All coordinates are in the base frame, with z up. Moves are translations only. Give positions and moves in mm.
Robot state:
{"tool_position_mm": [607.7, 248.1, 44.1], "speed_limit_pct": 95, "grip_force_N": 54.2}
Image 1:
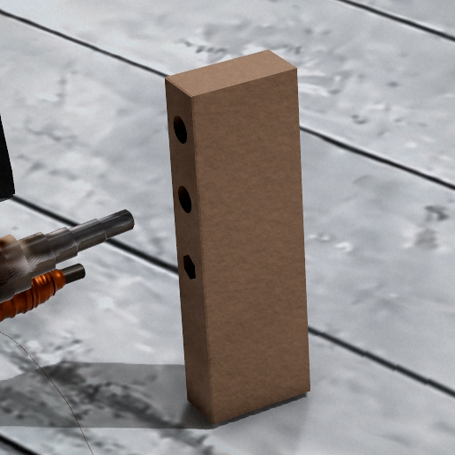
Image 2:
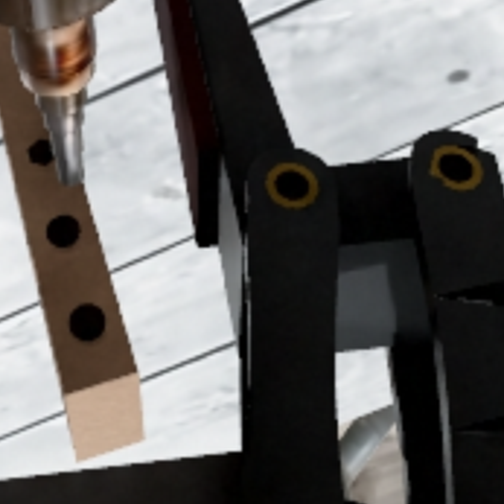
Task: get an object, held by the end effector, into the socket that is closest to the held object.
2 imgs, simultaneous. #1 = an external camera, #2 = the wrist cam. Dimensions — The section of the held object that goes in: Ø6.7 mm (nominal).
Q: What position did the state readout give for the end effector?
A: [607.7, 248.1, 44.1]

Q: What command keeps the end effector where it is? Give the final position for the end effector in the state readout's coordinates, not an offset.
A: [607.7, 248.1, 44.1]
